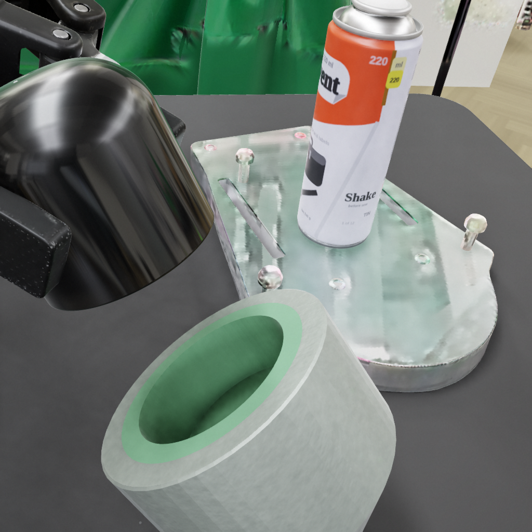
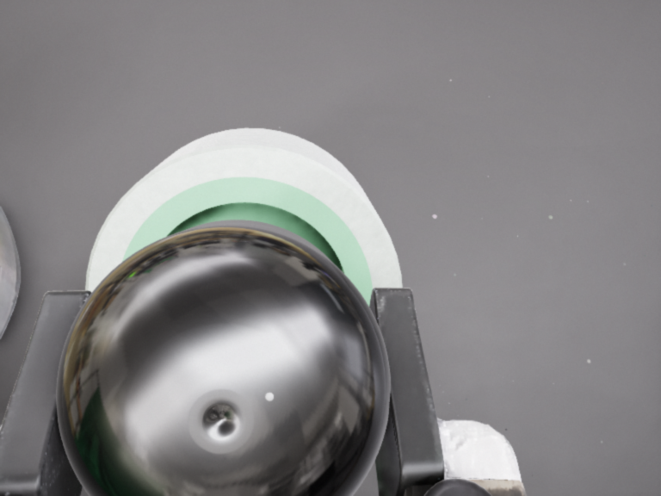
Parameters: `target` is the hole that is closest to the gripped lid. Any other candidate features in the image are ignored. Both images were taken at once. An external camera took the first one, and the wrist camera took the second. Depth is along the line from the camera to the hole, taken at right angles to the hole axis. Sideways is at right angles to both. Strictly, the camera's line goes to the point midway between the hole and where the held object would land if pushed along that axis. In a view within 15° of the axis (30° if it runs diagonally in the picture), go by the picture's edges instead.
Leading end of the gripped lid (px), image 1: [130, 251]
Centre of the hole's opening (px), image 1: [209, 373]
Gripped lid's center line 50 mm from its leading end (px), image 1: [32, 87]
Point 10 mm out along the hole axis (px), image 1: [192, 352]
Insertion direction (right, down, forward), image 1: [0.53, 0.77, 0.35]
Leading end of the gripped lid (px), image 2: [237, 347]
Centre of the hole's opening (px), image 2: [246, 303]
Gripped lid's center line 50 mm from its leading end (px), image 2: [222, 414]
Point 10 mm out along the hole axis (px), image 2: [244, 315]
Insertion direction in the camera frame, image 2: [-0.06, -0.25, 0.97]
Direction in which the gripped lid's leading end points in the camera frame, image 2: [-0.09, -0.05, 0.99]
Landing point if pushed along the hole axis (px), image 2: [249, 277]
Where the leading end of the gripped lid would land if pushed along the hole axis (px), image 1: [225, 372]
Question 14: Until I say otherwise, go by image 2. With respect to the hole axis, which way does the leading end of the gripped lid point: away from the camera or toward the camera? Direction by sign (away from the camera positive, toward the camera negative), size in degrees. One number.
12
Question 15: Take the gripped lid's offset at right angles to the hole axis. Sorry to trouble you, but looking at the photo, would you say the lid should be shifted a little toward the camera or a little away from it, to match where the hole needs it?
away
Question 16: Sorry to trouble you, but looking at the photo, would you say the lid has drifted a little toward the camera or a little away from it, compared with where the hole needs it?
toward
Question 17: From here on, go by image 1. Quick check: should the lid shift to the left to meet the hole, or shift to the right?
It should shift to the left.
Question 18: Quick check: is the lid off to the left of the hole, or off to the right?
It's off to the right.
